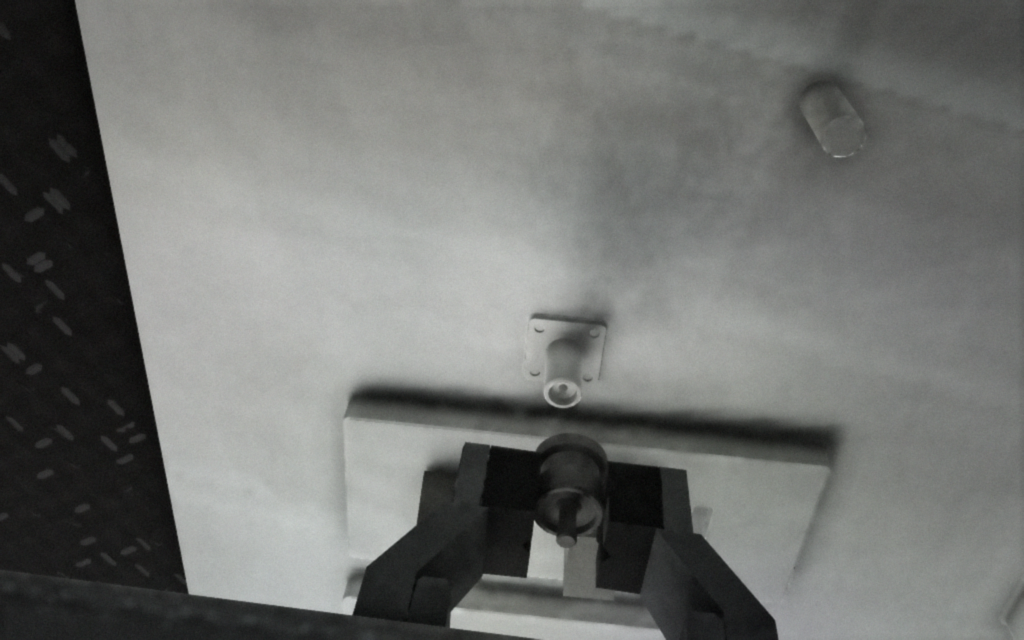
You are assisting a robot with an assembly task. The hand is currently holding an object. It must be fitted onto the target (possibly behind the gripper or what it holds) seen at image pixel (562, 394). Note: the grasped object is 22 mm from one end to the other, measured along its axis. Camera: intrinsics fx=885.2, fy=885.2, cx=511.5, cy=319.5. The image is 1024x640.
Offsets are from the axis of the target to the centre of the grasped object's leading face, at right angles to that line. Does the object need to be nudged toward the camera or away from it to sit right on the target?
Toward it
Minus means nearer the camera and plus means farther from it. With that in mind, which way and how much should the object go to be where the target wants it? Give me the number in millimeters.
-3 mm
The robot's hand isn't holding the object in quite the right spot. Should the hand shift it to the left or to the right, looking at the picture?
It should shift it to the left.
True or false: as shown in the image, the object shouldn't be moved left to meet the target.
False
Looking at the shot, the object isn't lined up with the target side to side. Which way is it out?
Right
